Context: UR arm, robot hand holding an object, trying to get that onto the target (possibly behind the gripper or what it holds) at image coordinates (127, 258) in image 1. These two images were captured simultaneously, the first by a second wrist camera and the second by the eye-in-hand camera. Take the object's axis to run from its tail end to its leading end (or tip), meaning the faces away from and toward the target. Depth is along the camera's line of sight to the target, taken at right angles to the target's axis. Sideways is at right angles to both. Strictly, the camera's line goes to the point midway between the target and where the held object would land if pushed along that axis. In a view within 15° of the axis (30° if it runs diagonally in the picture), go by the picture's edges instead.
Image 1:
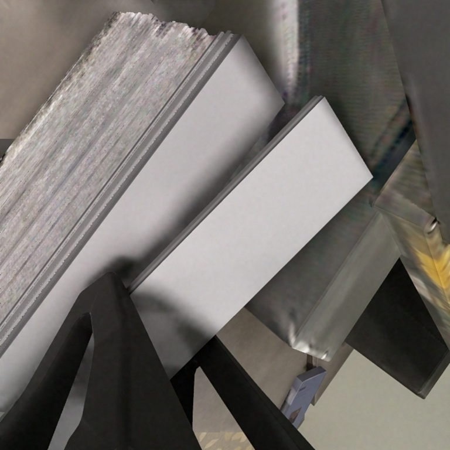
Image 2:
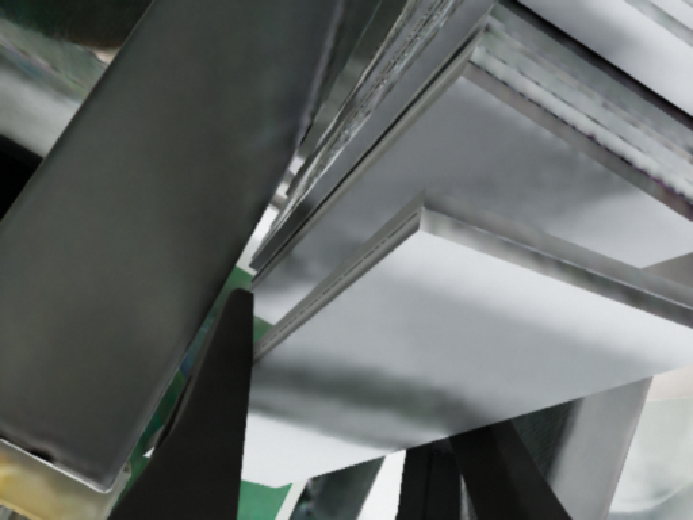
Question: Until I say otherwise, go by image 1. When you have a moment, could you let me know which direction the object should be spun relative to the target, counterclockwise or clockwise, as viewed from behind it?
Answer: Counterclockwise

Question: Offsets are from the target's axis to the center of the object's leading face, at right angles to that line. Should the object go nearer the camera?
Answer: Yes

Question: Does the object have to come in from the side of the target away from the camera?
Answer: Yes

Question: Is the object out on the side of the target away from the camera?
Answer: Yes

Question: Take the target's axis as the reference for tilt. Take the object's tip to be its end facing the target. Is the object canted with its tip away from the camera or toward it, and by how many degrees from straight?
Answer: Tip away from the camera, 11°

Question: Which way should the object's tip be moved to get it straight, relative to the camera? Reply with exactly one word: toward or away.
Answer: toward

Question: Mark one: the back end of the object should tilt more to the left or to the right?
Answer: right
